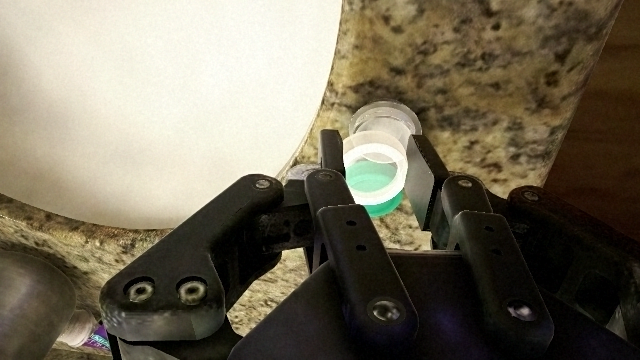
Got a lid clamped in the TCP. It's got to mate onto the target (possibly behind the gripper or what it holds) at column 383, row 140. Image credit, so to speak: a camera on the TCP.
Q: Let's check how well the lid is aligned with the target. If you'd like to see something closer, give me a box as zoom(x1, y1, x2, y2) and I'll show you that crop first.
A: zoom(290, 80, 440, 230)
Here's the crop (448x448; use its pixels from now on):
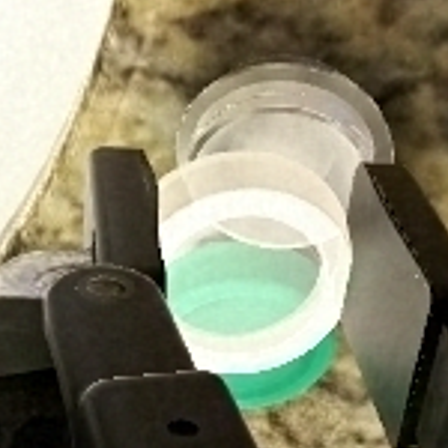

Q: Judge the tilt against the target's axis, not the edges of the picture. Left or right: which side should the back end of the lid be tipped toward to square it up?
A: Left

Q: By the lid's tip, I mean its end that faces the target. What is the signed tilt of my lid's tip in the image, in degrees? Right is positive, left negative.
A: -10.9°

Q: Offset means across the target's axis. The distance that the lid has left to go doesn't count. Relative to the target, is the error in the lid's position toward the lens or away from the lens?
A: Away from the lens

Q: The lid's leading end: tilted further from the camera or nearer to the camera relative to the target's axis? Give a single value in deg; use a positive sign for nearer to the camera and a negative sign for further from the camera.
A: -11.4

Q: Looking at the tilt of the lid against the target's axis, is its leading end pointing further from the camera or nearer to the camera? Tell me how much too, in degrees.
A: 11.4° further
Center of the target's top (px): (279, 181)
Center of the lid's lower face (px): (234, 251)
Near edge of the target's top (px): (287, 106)
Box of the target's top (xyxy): [186, 106, 374, 250]
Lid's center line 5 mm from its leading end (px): (238, 271)
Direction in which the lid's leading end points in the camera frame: [-0.03, -0.57, 0.82]
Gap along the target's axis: 14.2 mm
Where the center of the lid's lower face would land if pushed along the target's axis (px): (242, 185)
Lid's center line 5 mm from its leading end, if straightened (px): (231, 276)
